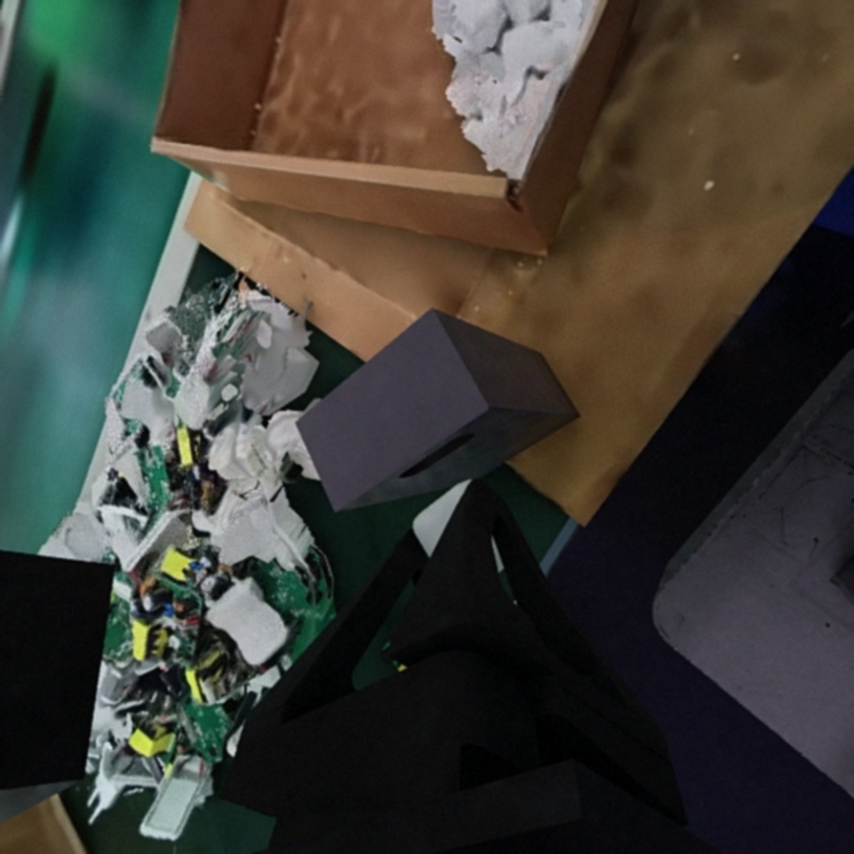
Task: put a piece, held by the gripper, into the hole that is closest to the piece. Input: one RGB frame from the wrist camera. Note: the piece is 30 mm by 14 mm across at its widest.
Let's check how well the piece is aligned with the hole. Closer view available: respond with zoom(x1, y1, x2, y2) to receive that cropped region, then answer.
zoom(350, 380, 540, 570)
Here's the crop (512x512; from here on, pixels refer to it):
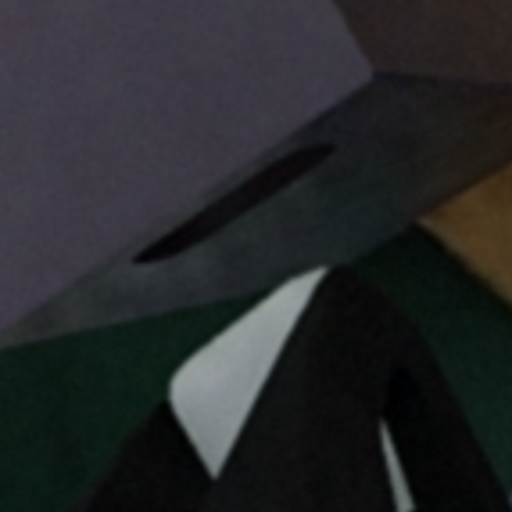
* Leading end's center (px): (246, 318)
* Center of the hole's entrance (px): (233, 205)
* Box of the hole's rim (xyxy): [131, 144, 337, 264]
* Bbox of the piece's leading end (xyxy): [166, 260, 329, 373]
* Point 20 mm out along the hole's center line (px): (305, 344)
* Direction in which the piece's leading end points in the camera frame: [-0.52, -0.81, 0.26]
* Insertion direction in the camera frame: [-0.45, -0.85, 0.26]
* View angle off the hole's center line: 78.2°
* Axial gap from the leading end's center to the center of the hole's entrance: 13.7 mm
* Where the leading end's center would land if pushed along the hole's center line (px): (197, 223)
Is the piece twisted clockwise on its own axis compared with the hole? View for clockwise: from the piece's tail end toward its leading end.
No
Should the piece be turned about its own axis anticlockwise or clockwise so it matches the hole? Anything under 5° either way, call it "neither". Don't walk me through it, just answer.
Clockwise
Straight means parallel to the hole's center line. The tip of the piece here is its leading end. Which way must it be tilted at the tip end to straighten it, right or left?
right
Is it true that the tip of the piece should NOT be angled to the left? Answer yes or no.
yes
